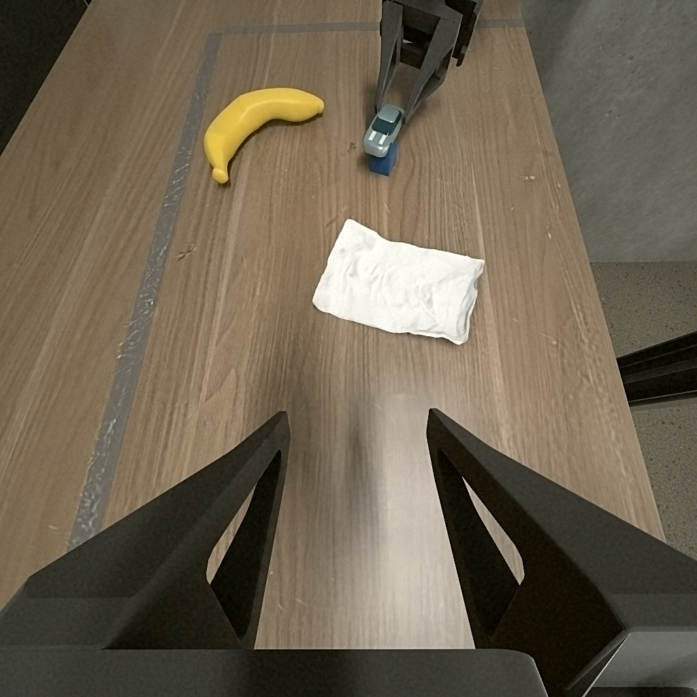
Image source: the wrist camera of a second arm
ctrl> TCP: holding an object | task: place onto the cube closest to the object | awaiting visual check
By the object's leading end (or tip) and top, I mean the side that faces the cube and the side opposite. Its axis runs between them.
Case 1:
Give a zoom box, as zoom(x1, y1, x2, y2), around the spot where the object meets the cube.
zoom(330, 80, 430, 180)
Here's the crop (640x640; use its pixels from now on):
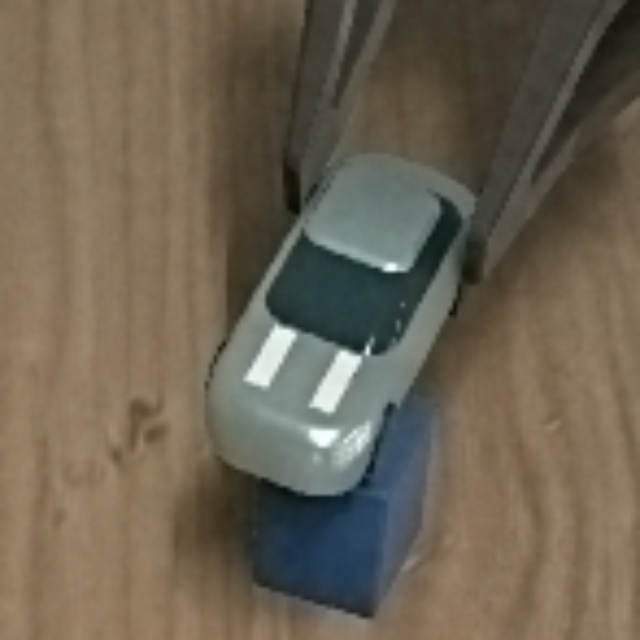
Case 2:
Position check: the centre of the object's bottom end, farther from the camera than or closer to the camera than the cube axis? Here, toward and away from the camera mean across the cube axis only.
farther
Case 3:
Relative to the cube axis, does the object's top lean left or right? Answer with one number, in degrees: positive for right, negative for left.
6
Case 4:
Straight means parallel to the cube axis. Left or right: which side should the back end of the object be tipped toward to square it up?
Left
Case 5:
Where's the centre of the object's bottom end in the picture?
(338, 359)
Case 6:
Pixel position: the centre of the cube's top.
(348, 429)
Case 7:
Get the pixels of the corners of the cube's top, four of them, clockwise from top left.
(308, 363), (440, 400), (389, 497), (254, 459)
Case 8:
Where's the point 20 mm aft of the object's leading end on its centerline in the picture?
(359, 242)
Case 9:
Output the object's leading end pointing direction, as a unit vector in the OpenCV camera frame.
[-0.06, 0.28, 0.96]
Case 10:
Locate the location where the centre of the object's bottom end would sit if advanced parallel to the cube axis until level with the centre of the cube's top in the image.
(337, 379)
